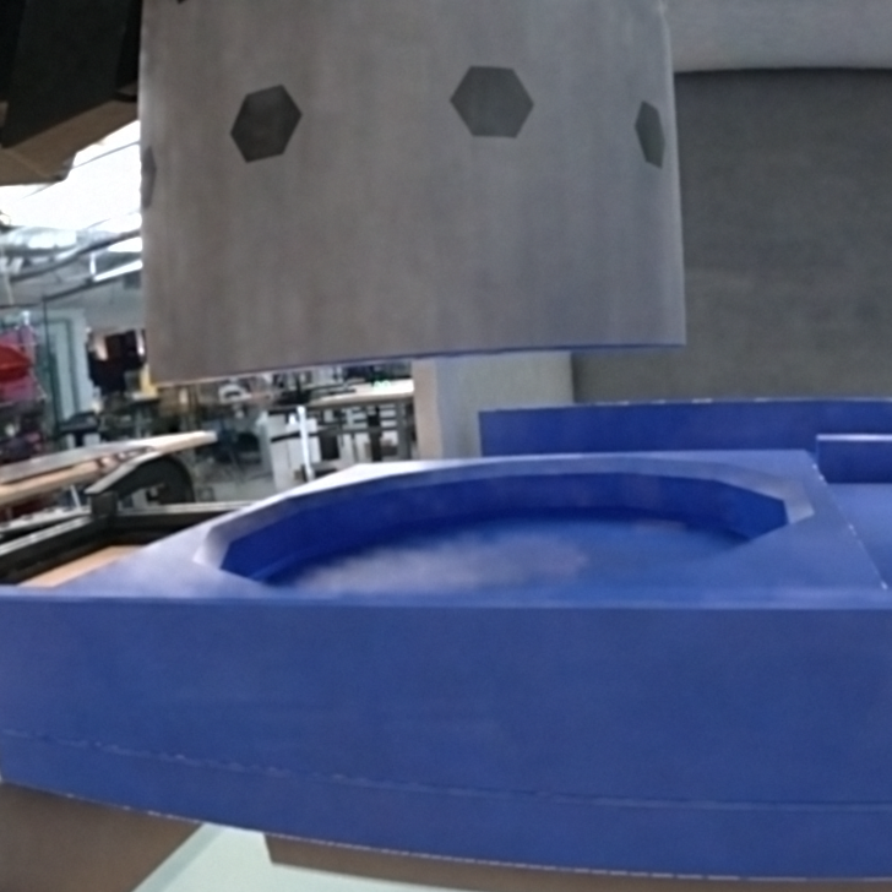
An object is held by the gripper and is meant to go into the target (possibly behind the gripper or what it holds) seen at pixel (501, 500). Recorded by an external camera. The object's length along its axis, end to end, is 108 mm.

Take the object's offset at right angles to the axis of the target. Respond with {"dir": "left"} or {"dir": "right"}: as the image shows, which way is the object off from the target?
{"dir": "left"}
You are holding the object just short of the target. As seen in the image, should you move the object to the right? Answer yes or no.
Yes
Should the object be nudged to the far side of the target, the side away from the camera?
No
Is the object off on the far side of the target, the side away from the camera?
Yes
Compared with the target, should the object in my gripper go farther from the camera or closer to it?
It should go closer to the camera.
